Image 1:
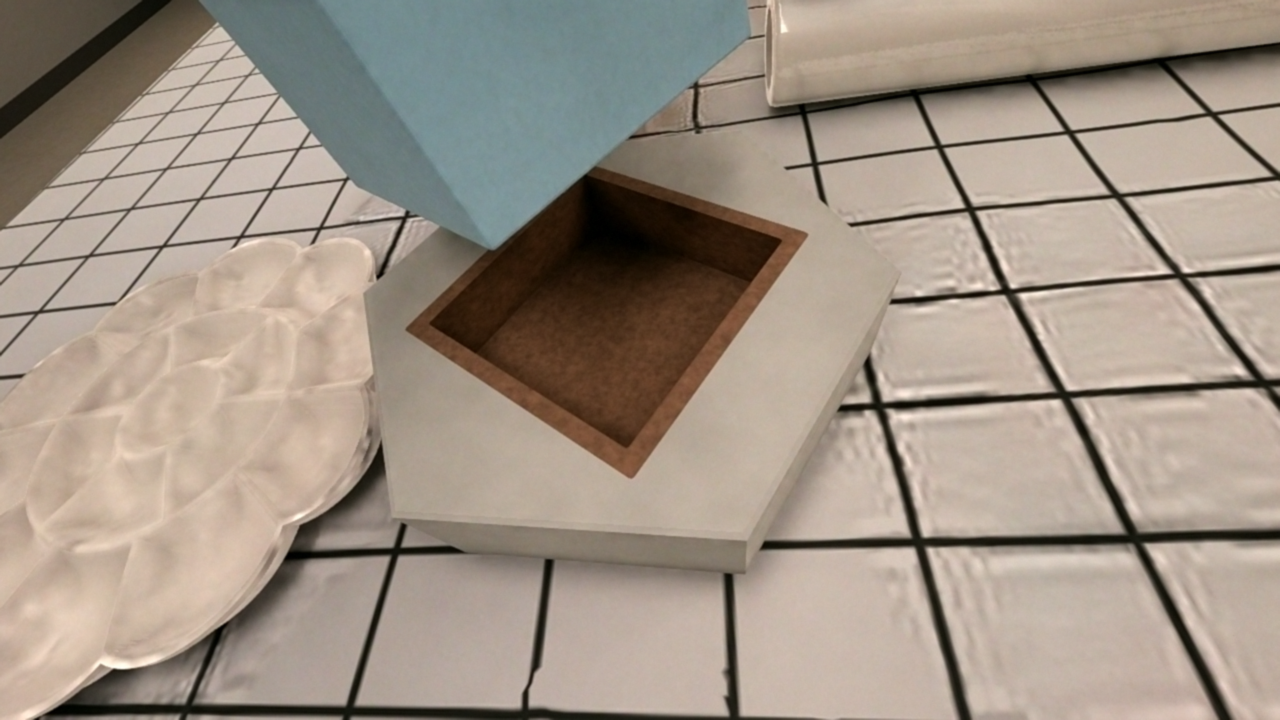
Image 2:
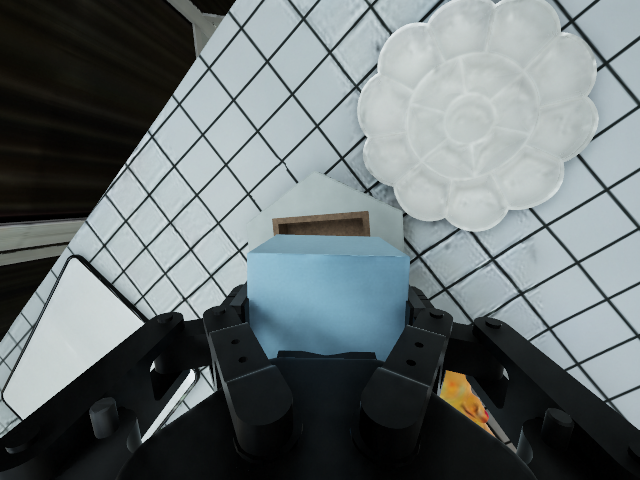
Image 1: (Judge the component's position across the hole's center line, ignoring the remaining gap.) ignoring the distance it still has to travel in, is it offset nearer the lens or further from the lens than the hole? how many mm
further from the lens, 14 mm

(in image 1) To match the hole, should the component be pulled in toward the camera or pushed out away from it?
Pulled in

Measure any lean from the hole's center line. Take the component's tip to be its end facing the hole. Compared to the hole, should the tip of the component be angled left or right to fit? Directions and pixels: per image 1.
Left.

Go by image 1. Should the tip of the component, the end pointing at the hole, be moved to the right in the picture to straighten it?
No

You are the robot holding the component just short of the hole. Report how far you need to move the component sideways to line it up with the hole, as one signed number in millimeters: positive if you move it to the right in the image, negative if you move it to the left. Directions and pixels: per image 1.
+2 mm

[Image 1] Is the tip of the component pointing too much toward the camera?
Yes

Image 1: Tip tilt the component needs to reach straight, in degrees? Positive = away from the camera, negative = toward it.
+10°

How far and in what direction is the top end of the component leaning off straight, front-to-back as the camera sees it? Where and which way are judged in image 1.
10° away from the camera
